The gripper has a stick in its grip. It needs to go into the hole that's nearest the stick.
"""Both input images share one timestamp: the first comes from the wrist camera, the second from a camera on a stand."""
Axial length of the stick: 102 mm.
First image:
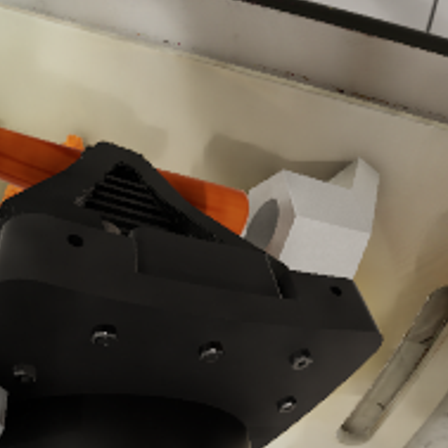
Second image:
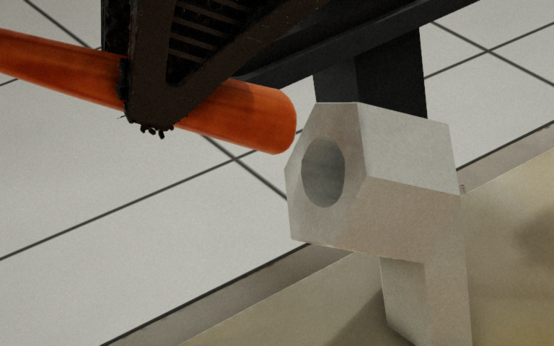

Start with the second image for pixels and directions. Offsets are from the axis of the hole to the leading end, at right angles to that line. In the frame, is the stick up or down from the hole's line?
It's up from the line in the frame.
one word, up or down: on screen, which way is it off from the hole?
up
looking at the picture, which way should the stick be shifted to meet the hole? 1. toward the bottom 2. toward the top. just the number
1
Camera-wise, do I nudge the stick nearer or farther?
nearer
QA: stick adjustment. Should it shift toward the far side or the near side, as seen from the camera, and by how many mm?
Near side, 3 mm
